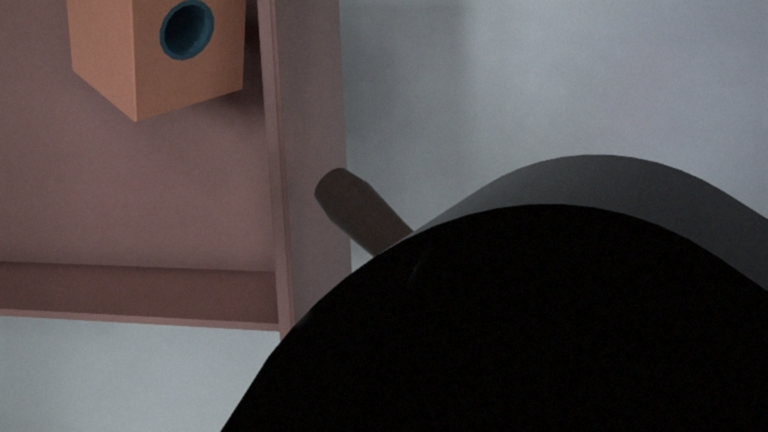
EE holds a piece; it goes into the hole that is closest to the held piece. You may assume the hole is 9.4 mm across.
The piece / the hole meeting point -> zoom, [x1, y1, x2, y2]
[50, 0, 420, 370]
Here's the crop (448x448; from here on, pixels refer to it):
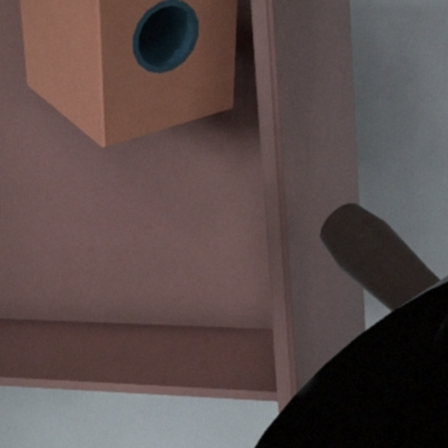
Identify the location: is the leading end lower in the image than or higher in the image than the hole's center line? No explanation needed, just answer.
Lower
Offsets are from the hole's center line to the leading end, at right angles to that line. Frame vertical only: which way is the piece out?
Toward the bottom
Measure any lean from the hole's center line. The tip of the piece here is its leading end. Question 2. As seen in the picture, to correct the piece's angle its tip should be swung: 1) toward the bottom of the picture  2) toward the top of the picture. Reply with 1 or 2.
1
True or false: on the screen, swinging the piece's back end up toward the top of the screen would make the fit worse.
False
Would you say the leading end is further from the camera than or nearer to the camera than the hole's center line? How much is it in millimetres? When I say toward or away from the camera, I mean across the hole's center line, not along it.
Further, 4 mm
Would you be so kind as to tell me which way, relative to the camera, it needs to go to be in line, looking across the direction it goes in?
Toward the camera
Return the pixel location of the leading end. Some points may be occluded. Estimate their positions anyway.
(341, 224)
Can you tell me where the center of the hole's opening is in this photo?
(166, 36)
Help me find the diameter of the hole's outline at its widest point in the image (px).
65 px
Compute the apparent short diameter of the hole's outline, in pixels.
51 px
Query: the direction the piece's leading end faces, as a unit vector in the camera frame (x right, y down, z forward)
[-0.64, -0.59, 0.50]
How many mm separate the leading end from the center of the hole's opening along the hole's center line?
42 mm
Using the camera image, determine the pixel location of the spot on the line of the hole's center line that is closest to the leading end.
(357, 168)
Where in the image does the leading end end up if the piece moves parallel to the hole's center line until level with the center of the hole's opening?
(156, 87)
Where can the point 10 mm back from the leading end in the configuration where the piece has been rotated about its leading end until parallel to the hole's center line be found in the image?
(393, 263)
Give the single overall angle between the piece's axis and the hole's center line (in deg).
6.0°
